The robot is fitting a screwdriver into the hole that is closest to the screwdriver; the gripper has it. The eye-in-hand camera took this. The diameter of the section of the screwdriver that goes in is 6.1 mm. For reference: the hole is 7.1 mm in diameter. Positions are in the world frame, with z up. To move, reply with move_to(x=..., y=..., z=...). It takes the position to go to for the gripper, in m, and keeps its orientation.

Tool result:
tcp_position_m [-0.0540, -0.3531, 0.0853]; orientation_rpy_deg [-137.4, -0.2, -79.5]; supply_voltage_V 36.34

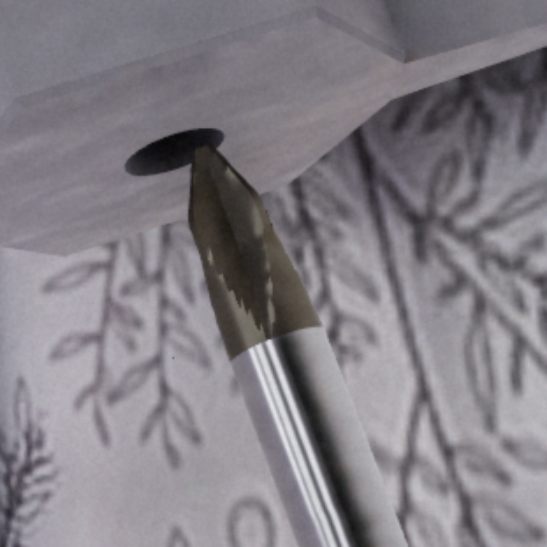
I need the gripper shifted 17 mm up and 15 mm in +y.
move_to(x=-0.0540, y=-0.3381, z=0.1023)
